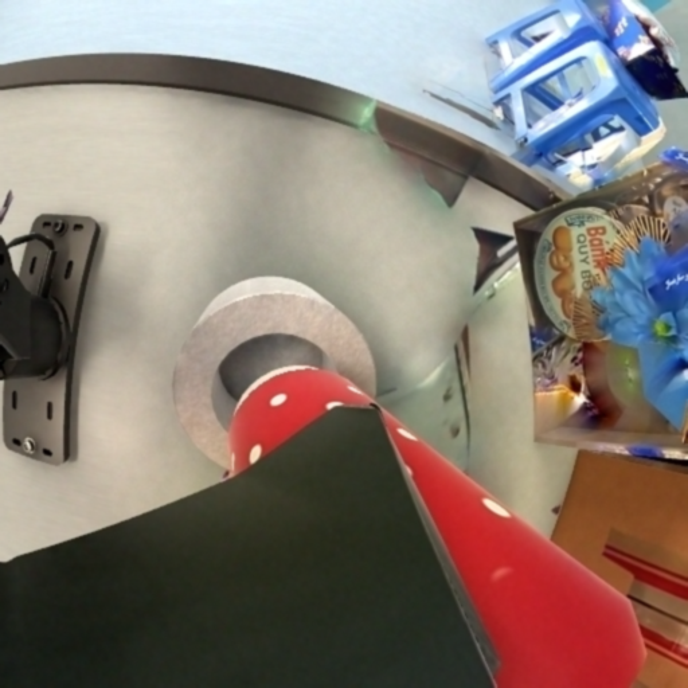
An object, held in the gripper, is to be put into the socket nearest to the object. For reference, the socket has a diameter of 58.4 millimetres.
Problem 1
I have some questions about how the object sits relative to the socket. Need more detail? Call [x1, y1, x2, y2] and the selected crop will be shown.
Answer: [140, 250, 410, 520]
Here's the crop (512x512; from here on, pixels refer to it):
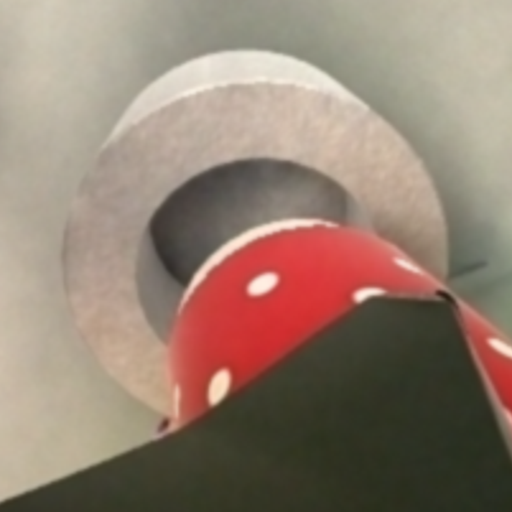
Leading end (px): (292, 331)
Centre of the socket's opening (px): (260, 279)
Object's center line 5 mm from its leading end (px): (298, 341)
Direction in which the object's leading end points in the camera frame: [-0.38, -0.23, 0.90]
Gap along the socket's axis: 14 mm
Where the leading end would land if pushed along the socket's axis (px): (285, 301)
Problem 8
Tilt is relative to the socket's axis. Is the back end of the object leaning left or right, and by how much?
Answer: Right, 7°
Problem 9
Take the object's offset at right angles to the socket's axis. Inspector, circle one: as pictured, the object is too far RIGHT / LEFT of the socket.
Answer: Right
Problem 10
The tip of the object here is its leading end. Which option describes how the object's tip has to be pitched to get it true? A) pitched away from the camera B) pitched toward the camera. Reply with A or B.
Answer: B
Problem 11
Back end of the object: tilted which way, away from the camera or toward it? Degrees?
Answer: Toward the camera, 2°
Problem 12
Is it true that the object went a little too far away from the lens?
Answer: Yes
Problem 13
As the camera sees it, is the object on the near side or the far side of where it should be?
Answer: the far side
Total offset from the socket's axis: 9 mm
